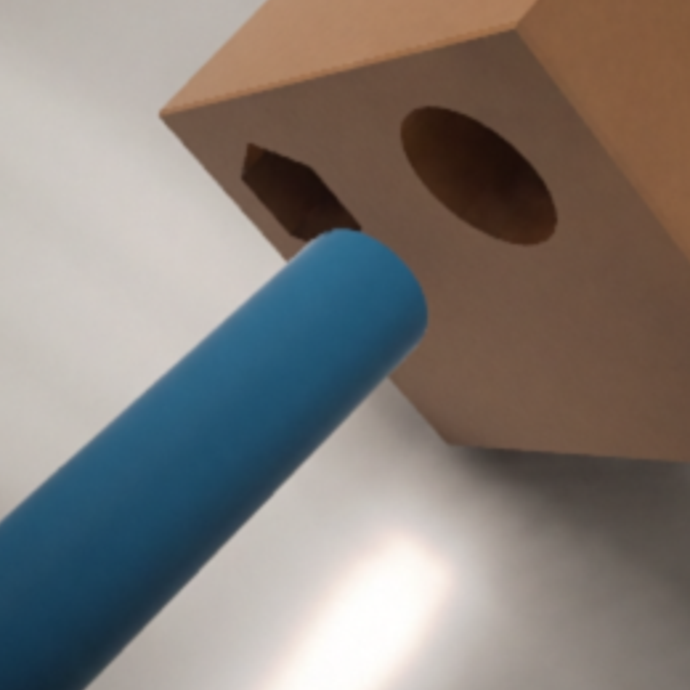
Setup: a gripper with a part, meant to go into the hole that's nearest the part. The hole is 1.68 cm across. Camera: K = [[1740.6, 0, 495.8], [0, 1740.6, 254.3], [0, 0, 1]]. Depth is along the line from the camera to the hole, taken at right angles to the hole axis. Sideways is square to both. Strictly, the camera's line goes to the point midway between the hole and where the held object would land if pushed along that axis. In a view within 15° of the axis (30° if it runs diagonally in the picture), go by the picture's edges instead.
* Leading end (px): (368, 289)
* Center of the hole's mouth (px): (477, 177)
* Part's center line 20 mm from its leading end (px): (217, 435)
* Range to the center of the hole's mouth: 15.6 cm
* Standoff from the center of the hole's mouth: 16.8 mm
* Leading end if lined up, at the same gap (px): (367, 311)
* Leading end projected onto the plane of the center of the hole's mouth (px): (481, 153)

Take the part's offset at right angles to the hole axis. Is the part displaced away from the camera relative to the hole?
No

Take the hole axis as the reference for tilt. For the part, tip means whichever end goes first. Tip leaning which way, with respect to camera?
Away from the camera.

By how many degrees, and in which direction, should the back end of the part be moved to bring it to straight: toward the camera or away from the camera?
14°, away from the camera
